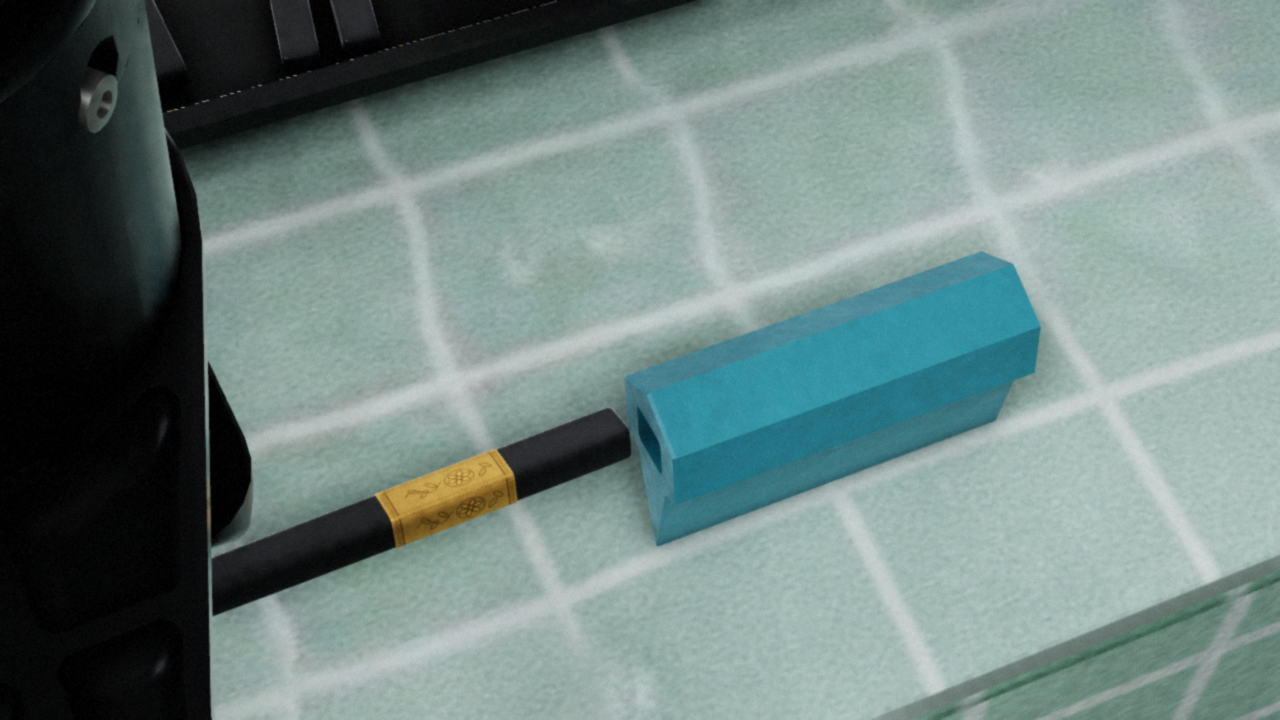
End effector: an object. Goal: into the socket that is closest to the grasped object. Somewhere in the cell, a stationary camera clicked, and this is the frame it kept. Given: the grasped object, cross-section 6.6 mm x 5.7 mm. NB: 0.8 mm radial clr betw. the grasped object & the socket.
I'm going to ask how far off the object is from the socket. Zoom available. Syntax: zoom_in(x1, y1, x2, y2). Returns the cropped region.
zoom_in(410, 330, 670, 590)
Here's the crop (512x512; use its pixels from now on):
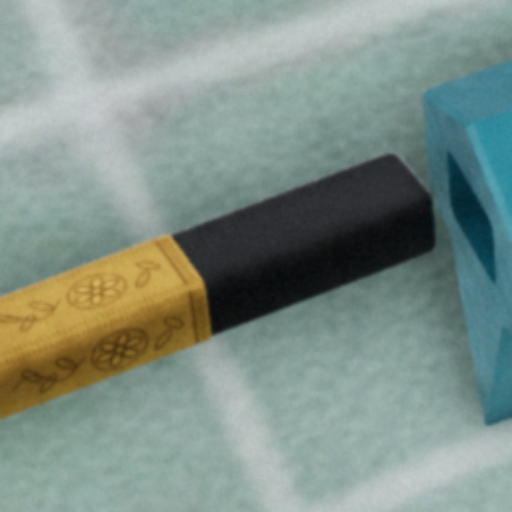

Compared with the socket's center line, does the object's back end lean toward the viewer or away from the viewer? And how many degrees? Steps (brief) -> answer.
If it were straight, the object would be seen about 77° from end-on
It's seen about 72° from end-on
Its back end leans 77 - 72 = 5° toward the viewer, so its leading end points away from the viewer
=> 5° toward

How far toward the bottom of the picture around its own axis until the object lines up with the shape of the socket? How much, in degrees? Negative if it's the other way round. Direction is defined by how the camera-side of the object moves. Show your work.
Across its leading end, its midline runs from (416, 169) to (421, 227)
Matched to the socket, that would run from (419, 172) to (419, 224)
So it's rolled about 8° toward the top of the picture
=> +8

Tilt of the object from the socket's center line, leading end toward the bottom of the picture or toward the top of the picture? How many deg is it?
1° up

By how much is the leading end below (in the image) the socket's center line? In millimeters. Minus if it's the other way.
-2.5
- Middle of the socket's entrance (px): (471, 217)
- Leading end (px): (419, 198)
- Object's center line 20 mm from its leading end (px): (163, 296)
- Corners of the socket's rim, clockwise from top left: (446, 144), (492, 223), (496, 290), (451, 211)
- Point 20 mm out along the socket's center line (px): (211, 310)
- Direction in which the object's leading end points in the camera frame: [0.89, -0.33, 0.32]
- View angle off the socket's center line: 77°
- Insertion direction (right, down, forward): [0.92, -0.32, 0.24]
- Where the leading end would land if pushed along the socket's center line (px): (462, 183)
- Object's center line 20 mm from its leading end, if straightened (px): (157, 292)
